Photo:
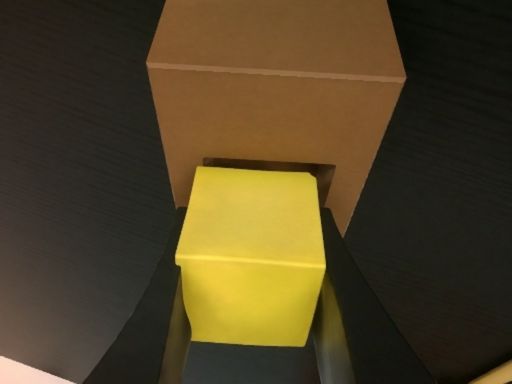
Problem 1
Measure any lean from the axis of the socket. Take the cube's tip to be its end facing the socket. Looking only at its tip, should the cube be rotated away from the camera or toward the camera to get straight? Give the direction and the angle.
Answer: Toward the camera, 15°
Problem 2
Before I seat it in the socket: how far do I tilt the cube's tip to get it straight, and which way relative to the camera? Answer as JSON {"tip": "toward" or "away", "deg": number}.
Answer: {"tip": "toward", "deg": 15}
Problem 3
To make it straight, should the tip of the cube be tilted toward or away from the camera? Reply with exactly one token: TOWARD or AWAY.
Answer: TOWARD
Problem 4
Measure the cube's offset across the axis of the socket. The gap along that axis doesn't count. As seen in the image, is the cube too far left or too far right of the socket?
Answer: Too far left
